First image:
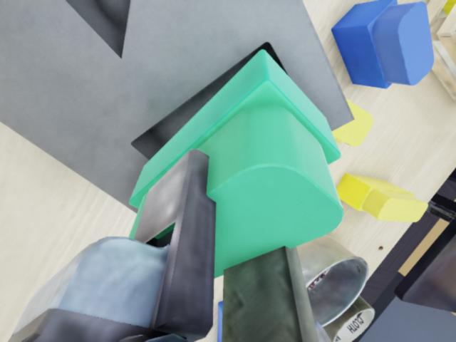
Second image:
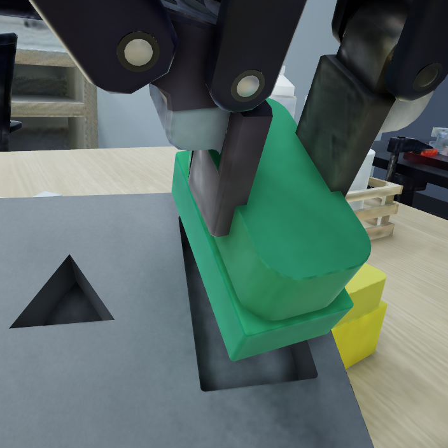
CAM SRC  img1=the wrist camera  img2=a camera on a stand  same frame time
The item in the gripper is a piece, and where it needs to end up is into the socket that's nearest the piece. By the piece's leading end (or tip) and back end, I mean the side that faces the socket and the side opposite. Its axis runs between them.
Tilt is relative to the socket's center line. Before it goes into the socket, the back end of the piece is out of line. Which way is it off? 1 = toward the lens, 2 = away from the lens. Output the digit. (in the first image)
2

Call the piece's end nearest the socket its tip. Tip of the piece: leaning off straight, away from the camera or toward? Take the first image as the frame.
Toward

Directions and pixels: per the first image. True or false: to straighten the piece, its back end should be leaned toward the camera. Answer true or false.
true

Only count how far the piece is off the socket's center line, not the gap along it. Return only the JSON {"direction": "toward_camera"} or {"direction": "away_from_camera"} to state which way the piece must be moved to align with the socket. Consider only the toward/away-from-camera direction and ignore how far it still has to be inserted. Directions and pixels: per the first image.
{"direction": "away_from_camera"}

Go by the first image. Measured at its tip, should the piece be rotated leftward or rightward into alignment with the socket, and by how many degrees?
Leftward, 2°

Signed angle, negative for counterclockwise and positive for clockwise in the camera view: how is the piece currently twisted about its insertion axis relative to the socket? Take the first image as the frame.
-10°

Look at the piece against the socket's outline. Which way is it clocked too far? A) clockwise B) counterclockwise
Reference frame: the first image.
B

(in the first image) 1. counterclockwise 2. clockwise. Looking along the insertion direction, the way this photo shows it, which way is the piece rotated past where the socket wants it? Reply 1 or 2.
1

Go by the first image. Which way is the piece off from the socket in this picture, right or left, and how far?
Right, 2.8 mm

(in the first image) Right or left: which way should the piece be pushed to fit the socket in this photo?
It should be pushed to the left.

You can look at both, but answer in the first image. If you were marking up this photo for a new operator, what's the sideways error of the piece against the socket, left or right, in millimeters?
Right, 2.8 mm
